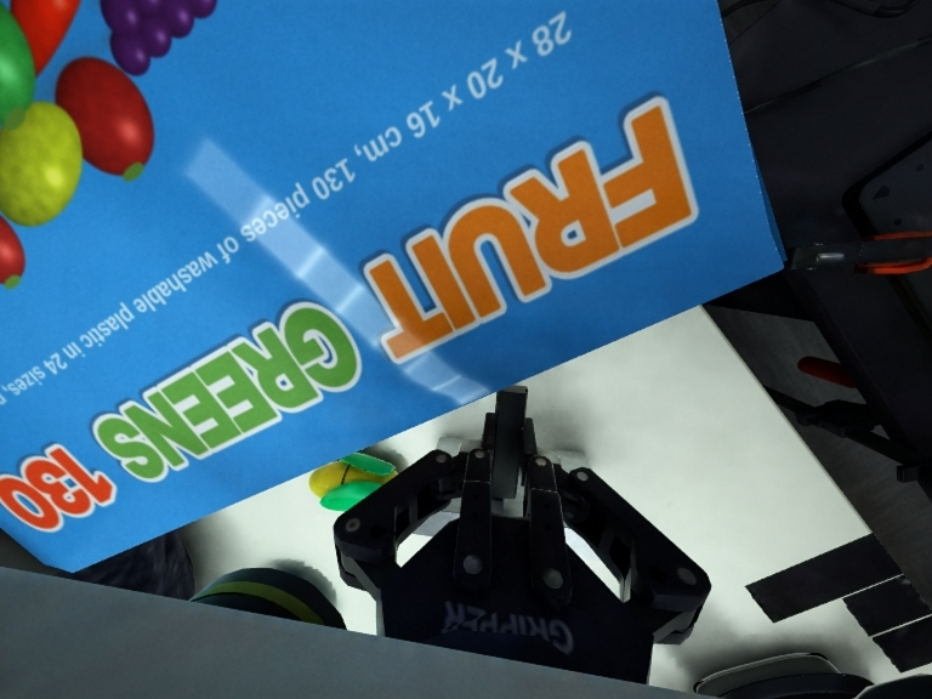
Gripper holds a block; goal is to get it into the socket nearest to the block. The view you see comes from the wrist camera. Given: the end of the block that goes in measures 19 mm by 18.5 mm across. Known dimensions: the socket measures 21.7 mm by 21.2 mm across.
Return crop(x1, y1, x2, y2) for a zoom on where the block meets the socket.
crop(430, 370, 610, 550)
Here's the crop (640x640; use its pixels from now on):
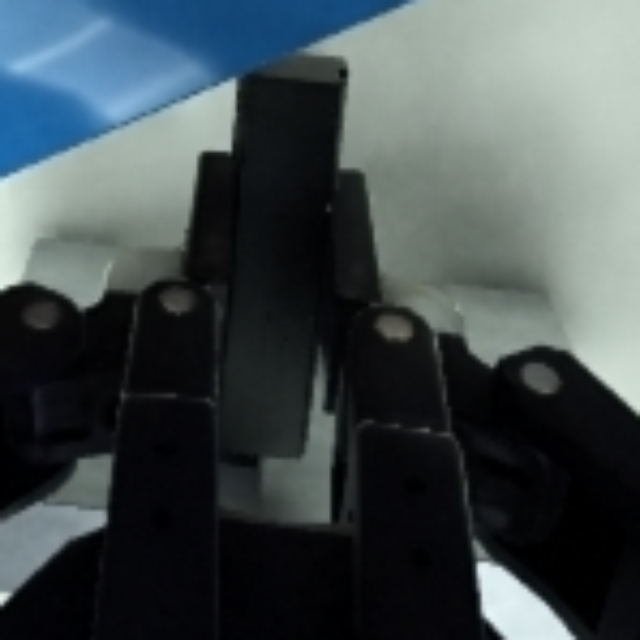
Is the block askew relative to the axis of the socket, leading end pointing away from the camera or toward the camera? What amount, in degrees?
Toward, 3 deg
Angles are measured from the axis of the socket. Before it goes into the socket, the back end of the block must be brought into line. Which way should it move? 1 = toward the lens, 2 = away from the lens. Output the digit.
1
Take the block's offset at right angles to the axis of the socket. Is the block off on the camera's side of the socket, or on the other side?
the camera's side
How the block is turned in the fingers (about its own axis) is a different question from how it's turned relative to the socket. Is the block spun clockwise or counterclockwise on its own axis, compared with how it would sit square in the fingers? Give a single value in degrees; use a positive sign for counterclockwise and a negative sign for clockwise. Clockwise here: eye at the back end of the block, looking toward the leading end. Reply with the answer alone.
-1
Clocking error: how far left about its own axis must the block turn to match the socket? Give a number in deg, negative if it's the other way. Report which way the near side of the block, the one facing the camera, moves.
-2
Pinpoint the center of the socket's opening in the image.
[205, 454]
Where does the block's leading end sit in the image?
[255, 425]
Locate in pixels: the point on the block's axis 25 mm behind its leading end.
[268, 298]
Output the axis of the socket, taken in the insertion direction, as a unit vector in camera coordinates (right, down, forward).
[-0.06, 0.97, 0.25]
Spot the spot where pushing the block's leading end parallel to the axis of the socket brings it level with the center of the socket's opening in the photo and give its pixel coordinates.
[251, 472]
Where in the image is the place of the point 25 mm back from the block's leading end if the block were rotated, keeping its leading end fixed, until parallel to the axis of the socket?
[268, 302]
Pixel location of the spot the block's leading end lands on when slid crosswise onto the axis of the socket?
[210, 407]
